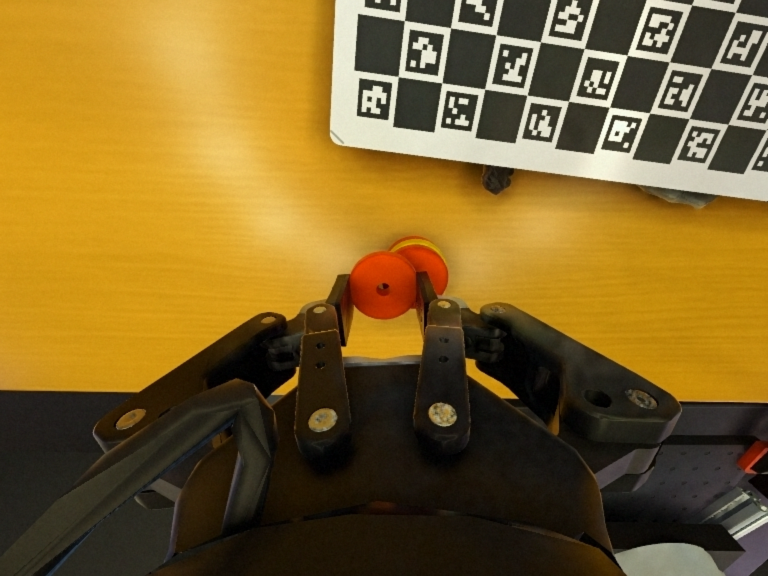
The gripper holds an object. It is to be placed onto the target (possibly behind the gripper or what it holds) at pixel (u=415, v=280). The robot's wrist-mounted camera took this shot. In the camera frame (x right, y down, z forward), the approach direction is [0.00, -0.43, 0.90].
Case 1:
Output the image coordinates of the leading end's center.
(383, 282)
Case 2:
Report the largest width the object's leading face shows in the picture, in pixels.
68 px
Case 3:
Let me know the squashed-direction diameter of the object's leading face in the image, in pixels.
62 px
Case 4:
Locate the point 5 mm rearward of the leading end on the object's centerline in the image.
(383, 286)
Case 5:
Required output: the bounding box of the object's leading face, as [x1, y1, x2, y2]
[349, 250, 417, 312]
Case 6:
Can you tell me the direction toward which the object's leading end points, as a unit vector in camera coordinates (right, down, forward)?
[0.00, -0.42, 0.91]
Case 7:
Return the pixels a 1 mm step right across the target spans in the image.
1.8
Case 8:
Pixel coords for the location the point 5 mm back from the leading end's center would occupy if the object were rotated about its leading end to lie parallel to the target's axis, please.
(383, 286)
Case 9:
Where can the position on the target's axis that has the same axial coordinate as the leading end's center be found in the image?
(415, 282)
